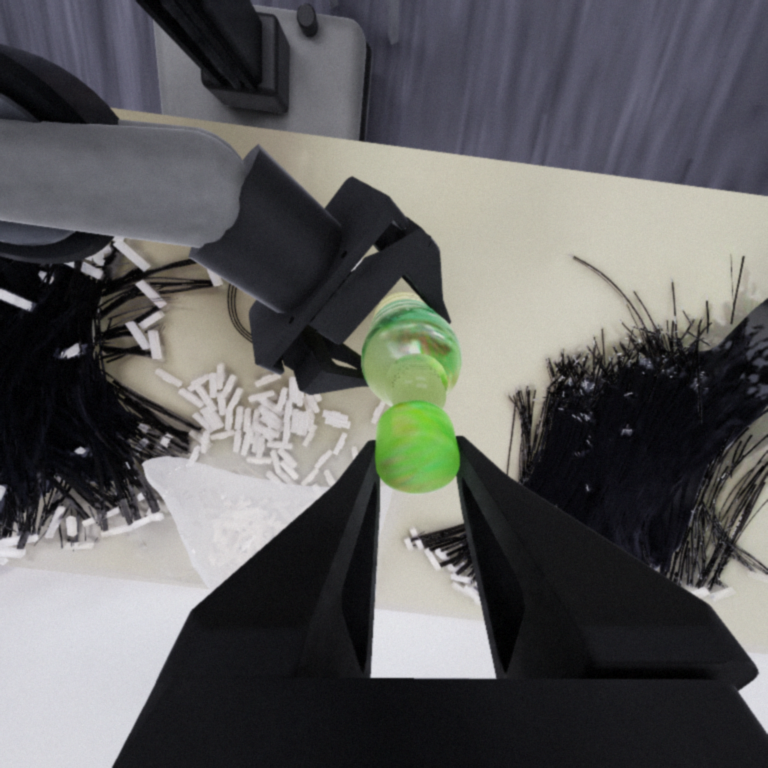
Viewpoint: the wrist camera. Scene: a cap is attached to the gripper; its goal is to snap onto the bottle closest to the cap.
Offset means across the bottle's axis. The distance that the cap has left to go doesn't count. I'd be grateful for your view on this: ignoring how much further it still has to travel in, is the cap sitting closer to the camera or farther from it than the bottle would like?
farther

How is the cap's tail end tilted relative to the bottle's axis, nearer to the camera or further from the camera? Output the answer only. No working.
Further

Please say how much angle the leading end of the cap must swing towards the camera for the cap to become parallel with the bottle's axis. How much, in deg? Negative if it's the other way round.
-10
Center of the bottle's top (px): (418, 397)
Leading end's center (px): (414, 431)
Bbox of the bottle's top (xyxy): [391, 371, 446, 422]
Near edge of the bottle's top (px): (415, 371)
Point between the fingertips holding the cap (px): (415, 450)
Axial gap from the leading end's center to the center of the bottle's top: 18.9 mm
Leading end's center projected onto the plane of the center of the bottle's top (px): (411, 411)
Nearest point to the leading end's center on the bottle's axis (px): (422, 416)
